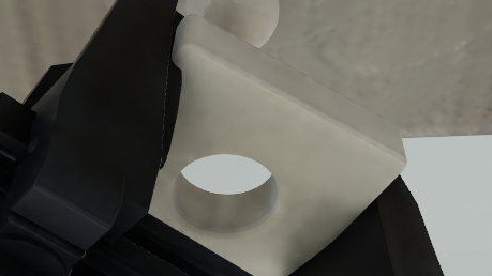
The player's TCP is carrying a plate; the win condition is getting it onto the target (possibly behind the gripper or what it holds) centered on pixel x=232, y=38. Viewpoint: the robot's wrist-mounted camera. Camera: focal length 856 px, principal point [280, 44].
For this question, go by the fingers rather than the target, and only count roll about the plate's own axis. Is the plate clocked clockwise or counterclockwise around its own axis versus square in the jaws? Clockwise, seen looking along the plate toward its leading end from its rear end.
counterclockwise

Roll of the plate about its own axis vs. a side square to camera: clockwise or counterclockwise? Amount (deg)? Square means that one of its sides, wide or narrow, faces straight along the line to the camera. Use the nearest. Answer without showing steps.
clockwise, 30 degrees

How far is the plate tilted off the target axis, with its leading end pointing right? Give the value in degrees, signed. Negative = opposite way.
1

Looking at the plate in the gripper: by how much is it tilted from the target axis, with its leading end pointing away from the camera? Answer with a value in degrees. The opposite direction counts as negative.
5

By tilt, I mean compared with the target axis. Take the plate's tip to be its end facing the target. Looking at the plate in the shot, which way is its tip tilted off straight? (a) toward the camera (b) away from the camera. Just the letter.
b

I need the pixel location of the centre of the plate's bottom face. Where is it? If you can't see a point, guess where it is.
[228, 156]

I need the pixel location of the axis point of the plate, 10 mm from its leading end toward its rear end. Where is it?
[227, 196]

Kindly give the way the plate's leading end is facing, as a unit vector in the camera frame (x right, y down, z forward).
[-0.03, -0.56, 0.83]

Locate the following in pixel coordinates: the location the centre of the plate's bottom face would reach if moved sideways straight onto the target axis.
[231, 156]

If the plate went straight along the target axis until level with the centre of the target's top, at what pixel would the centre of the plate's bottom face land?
[230, 38]

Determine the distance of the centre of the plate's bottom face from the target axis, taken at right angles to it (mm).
1 mm
